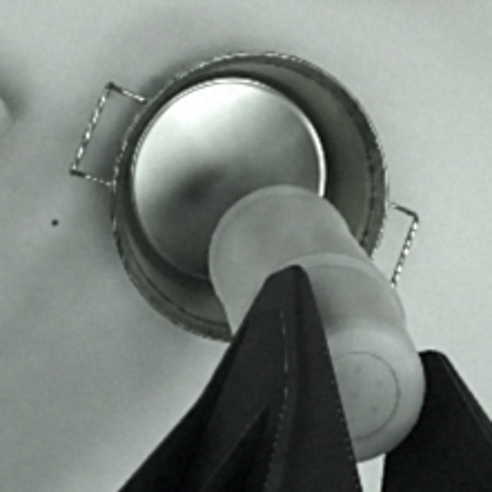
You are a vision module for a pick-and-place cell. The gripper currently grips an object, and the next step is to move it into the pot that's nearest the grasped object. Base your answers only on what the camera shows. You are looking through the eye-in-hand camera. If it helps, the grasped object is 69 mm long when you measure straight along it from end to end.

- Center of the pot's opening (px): [259, 195]
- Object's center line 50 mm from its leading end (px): [325, 341]
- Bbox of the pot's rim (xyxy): [116, 55, 384, 338]
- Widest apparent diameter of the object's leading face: 146 px
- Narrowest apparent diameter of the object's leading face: 138 px
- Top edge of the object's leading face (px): [281, 184]
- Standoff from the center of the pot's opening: 1.61 cm
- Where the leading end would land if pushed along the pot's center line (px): [264, 243]

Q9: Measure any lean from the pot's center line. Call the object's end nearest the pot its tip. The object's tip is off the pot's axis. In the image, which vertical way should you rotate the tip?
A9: Down

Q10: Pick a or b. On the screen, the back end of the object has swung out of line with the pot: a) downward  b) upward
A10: a

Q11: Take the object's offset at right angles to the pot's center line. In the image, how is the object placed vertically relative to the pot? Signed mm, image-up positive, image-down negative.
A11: -16.1 mm

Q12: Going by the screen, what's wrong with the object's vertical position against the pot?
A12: It's low

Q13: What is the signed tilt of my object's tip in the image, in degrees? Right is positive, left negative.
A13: 9°
